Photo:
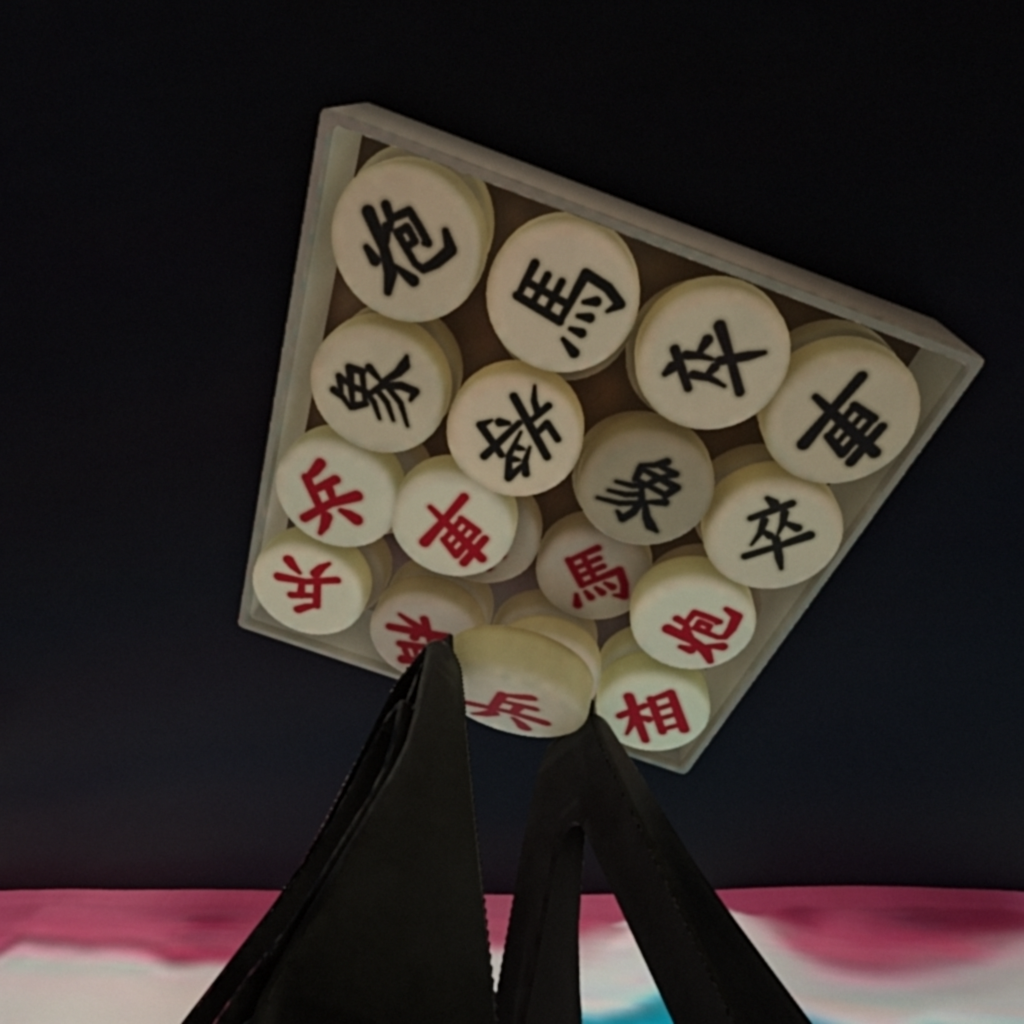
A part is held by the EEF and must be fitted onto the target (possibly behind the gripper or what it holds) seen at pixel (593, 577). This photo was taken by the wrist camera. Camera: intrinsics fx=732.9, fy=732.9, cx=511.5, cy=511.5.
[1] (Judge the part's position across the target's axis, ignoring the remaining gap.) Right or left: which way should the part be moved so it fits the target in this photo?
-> right
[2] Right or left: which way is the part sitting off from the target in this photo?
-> left
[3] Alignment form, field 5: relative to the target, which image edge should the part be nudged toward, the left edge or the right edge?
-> Right edge
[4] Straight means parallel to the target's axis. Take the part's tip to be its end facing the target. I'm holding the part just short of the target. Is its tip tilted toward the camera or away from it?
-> Toward the camera.
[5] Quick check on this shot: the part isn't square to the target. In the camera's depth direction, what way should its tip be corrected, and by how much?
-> Away from the camera, 21°
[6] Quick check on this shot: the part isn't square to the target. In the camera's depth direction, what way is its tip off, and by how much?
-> Toward the camera, 21°
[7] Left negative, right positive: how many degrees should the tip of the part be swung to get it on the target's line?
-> -7°
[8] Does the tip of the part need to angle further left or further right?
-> Further left
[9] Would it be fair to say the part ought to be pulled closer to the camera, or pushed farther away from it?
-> pushed
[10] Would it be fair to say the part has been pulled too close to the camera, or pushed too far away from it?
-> pulled
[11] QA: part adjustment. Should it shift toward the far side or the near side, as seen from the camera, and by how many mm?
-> Far side, 8.2 mm
